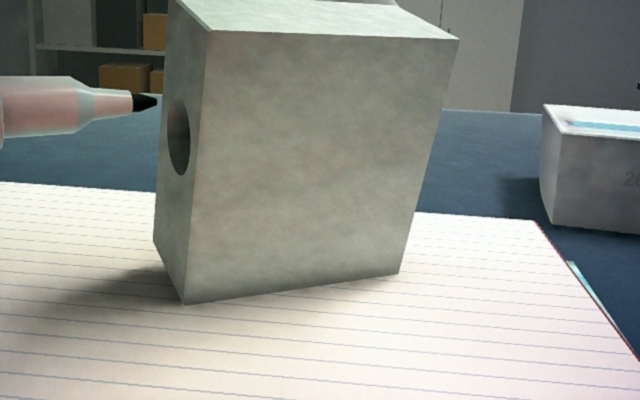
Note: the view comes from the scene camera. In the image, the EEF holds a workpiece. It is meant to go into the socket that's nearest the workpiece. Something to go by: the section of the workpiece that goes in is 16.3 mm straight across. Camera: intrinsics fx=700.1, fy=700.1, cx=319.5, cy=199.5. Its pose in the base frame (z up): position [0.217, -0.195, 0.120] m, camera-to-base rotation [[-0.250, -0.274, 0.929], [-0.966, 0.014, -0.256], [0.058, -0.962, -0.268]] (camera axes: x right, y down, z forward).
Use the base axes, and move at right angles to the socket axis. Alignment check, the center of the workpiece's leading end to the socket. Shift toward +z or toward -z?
-z

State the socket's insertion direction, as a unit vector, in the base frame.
[0.23, -0.97, 0.00]

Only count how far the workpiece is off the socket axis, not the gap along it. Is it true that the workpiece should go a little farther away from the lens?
Yes

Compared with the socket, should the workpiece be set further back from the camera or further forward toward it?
Further back

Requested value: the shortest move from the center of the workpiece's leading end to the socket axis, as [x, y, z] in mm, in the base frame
[4.3, 1.0, -8.6]

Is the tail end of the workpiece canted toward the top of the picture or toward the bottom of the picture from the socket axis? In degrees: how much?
down, 1°

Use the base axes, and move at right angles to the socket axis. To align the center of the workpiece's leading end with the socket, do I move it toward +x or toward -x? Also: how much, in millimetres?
+x, 4.3 mm

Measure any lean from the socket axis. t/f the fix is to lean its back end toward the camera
false

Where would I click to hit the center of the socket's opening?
(178, 135)

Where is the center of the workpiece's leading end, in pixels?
(156, 101)

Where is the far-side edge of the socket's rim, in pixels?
(167, 135)

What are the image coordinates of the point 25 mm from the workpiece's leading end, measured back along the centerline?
(34, 106)

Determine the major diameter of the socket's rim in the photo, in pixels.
80 px

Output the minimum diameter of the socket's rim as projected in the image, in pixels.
23 px

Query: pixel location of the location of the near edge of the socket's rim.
(190, 136)

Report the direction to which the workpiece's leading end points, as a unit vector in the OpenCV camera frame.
[0.85, -0.11, 0.52]

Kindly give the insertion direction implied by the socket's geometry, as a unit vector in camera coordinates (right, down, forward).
[0.88, -0.08, 0.46]

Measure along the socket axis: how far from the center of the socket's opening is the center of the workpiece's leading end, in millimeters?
6.3 mm

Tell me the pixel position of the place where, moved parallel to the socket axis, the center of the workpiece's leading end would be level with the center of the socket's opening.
(184, 101)

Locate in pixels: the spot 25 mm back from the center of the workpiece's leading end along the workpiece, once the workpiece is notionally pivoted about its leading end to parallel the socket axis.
(33, 103)
